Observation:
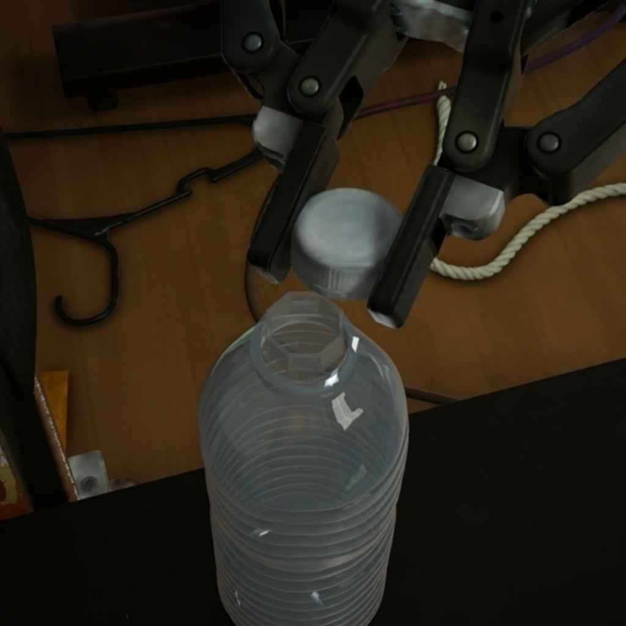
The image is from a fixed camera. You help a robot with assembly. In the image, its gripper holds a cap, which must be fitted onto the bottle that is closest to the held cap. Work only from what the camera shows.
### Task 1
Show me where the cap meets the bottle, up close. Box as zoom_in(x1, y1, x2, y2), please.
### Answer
zoom_in(210, 170, 460, 420)
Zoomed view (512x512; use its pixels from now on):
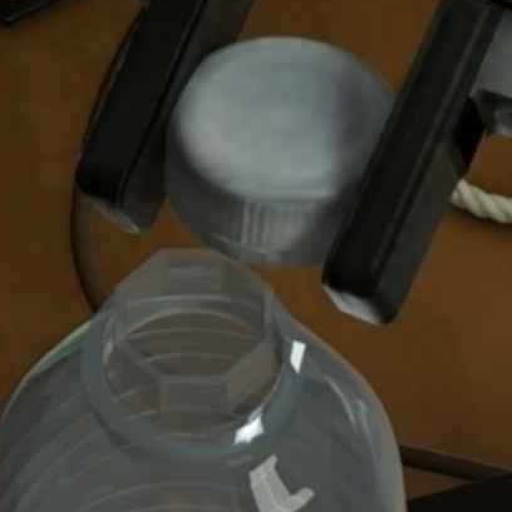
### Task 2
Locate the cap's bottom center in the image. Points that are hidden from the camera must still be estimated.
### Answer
(280, 181)
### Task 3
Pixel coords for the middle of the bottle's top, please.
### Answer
(194, 315)
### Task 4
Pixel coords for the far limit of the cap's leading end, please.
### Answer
(281, 98)
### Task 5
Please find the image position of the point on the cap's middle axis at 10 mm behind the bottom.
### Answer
(284, 125)
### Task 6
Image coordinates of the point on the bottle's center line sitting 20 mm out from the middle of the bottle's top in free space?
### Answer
(195, 232)
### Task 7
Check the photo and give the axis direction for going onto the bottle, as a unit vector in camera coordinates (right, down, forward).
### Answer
[-0.01, 0.54, 0.84]
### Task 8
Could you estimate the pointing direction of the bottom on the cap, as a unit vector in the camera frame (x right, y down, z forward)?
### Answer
[-0.04, 0.64, 0.77]
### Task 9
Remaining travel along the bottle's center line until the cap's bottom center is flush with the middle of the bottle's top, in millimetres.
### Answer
35 mm
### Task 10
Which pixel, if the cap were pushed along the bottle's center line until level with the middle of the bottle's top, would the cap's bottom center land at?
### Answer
(271, 333)
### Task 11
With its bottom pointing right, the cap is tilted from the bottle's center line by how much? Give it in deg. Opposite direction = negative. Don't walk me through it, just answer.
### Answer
-1
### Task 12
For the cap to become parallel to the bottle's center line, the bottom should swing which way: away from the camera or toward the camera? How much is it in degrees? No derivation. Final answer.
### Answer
away, 7°
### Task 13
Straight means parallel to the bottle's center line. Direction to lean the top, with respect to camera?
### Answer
Toward the camera.
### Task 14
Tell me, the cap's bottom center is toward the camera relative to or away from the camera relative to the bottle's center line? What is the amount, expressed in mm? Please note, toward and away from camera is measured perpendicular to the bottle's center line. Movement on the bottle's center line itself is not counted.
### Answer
toward, 2 mm
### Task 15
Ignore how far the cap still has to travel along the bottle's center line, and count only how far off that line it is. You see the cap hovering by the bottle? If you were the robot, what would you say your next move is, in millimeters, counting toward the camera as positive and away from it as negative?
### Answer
-2 mm
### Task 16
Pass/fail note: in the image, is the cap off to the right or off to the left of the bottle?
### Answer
Off to the right
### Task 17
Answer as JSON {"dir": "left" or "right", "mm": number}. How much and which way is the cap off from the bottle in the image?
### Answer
{"dir": "right", "mm": 10}
